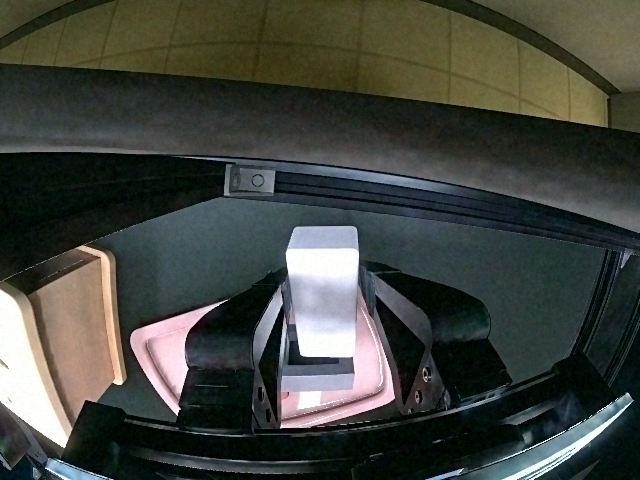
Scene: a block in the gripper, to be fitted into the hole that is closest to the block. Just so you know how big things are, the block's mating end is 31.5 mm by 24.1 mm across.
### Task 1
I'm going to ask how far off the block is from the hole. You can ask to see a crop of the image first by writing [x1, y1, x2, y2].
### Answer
[200, 210, 410, 420]
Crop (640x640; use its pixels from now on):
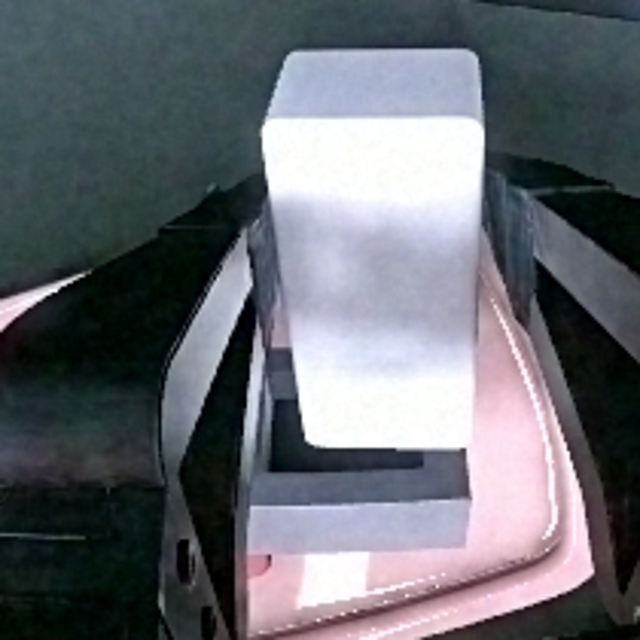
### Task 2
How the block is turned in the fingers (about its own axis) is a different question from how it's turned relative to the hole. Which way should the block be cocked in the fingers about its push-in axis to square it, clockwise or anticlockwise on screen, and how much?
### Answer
anticlockwise, 8°
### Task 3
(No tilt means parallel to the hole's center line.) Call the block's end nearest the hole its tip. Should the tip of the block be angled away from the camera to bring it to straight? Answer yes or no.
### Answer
yes
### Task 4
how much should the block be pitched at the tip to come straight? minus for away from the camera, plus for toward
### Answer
-7°
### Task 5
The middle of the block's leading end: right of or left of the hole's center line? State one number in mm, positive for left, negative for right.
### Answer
-10
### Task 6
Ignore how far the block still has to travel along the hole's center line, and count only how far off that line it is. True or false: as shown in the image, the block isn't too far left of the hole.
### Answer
True
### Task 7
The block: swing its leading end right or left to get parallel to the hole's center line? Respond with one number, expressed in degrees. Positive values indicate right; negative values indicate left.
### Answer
0
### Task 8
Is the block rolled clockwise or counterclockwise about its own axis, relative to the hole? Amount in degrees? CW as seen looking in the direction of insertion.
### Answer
clockwise, 5°
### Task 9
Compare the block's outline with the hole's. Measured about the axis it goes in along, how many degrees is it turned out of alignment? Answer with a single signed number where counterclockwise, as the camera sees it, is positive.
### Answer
-5 degrees
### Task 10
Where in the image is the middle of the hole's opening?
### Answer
(342, 418)
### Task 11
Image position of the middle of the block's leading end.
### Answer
(391, 403)
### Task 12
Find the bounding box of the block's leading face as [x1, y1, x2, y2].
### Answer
[306, 358, 470, 452]
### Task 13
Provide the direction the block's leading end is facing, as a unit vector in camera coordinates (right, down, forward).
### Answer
[0.05, 0.87, 0.49]
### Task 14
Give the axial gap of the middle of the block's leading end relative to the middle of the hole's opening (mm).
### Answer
5 mm
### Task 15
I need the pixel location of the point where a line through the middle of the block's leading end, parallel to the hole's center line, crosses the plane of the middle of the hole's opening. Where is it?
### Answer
(391, 415)
